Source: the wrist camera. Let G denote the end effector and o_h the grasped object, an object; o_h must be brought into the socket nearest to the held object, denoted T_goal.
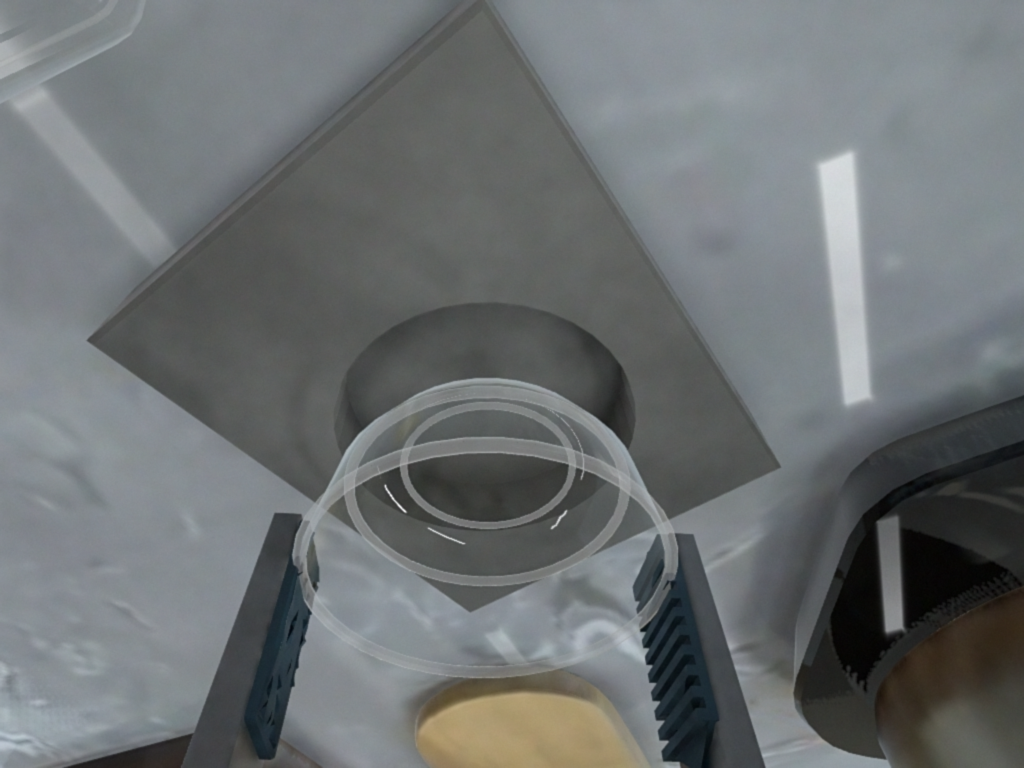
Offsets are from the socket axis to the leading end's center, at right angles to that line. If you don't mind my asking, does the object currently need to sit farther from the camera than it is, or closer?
closer

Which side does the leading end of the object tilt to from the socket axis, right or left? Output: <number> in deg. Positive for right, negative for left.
1

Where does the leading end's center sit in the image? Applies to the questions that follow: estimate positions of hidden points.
(488, 465)

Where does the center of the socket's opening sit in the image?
(486, 433)

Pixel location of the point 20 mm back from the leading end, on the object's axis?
(487, 525)

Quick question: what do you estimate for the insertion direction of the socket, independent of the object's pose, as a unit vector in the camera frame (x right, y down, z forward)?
[-0.05, -0.60, 0.80]

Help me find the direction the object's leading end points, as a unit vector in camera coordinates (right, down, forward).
[-0.02, -0.61, 0.79]

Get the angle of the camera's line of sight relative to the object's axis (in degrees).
45

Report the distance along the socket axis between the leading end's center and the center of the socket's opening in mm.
2.3 mm

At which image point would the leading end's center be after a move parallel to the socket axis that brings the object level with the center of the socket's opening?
(488, 459)

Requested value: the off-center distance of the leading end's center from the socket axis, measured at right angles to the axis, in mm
9.4
